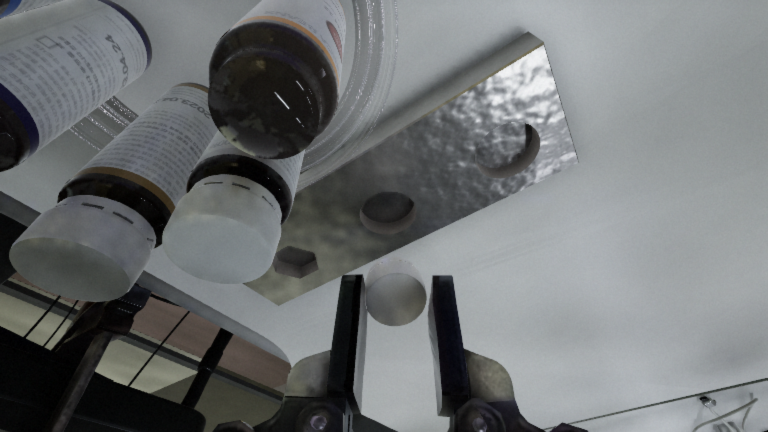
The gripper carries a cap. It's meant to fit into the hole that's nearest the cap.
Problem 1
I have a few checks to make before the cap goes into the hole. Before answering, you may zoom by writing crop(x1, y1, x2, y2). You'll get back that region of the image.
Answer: crop(300, 160, 500, 360)
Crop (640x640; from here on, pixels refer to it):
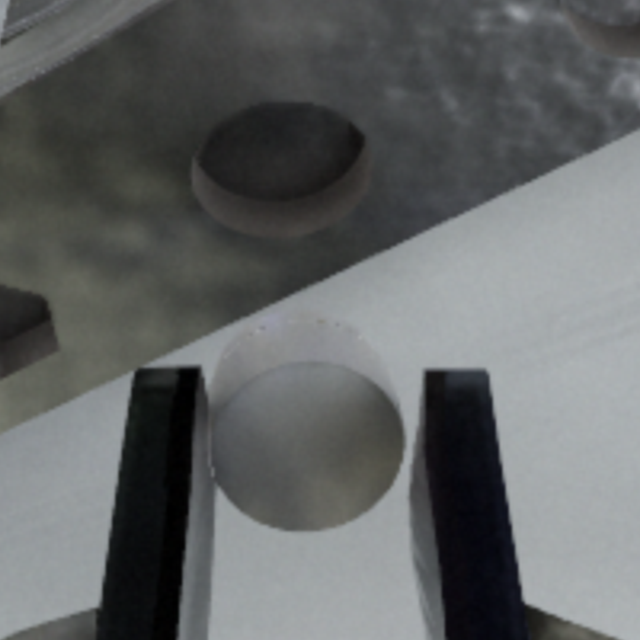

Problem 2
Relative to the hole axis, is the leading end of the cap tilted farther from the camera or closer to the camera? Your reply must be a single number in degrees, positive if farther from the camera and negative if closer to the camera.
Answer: 24

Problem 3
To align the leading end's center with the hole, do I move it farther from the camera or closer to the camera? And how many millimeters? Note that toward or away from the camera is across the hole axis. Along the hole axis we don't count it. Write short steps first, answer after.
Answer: Leading end at (298, 388), hole at (282, 173)
Gap along the axis ≈ 36.1 mm
Pushed straight in, it lands at (279, 185)
Its miss has a component of 11.3 px farther from the camera
Scale that way ≈ 5.22 px/mm
Offset = 11.3 / 5.22 = 2.2 mm
=> 2.2 mm closer

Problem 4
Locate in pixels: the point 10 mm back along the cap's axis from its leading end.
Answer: (305, 432)

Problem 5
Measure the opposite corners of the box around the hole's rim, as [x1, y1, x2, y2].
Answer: [191, 101, 372, 237]

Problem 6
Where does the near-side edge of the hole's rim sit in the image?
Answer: (275, 101)

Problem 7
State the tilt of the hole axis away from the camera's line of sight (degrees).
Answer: 42

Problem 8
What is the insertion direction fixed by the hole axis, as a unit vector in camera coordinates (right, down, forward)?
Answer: [-0.06, -0.66, 0.75]

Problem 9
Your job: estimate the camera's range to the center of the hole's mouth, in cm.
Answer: 15.4 cm

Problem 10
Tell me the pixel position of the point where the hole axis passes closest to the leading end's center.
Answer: (302, 376)

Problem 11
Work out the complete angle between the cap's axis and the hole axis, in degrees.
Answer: 24
